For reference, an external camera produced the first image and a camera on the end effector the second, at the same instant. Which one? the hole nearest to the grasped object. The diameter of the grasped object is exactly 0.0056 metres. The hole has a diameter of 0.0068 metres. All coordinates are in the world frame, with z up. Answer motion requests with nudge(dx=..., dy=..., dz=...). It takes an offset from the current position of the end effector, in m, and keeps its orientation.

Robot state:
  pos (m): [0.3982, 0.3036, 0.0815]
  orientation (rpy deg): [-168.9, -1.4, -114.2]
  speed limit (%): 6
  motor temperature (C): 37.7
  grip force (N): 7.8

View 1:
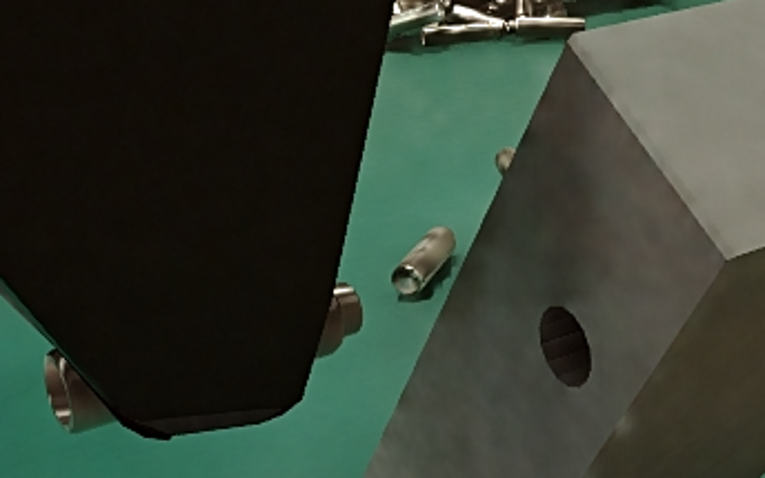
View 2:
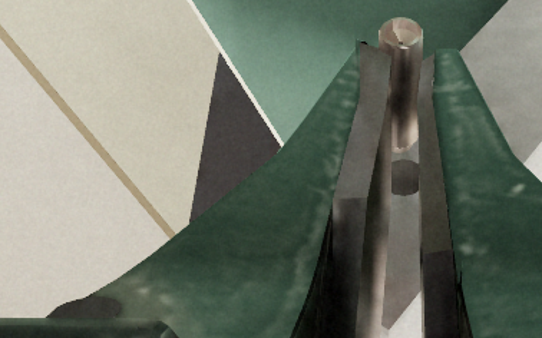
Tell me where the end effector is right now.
[0.3982, 0.3036, 0.0815]
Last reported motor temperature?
37.7 C
